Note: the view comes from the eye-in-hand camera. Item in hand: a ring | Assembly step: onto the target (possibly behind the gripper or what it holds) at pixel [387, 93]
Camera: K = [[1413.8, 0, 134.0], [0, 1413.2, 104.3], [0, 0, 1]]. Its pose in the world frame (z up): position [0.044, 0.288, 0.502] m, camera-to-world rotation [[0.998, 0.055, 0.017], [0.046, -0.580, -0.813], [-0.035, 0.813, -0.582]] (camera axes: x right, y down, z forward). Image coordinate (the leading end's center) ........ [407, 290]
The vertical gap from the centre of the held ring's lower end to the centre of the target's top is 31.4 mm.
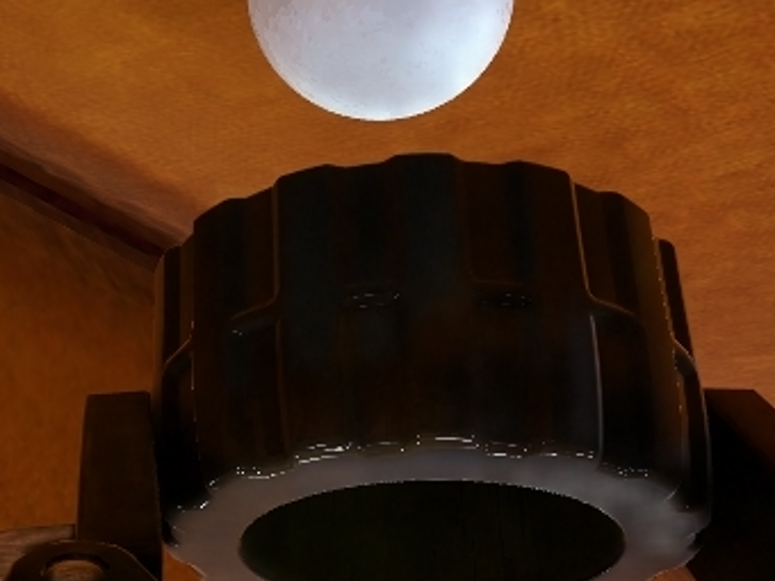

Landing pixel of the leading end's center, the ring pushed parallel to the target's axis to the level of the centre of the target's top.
[389, 81]
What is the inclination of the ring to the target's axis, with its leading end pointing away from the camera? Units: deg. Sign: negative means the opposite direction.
1
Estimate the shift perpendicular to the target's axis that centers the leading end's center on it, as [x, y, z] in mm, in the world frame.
[0.2, -2.6, 0.0]
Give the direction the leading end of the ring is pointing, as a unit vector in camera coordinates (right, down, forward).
[0.05, -0.81, 0.59]
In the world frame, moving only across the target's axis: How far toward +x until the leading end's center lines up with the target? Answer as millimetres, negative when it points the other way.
0.2
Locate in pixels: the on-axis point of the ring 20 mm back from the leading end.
[420, 448]
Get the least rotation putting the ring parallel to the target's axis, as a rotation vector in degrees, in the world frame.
[0, 1, 0]
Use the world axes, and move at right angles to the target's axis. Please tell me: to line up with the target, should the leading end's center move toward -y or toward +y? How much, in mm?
2.6 mm -y
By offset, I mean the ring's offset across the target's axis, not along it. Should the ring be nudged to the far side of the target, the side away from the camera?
Yes
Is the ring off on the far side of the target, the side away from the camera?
No
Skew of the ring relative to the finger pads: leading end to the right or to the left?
Right
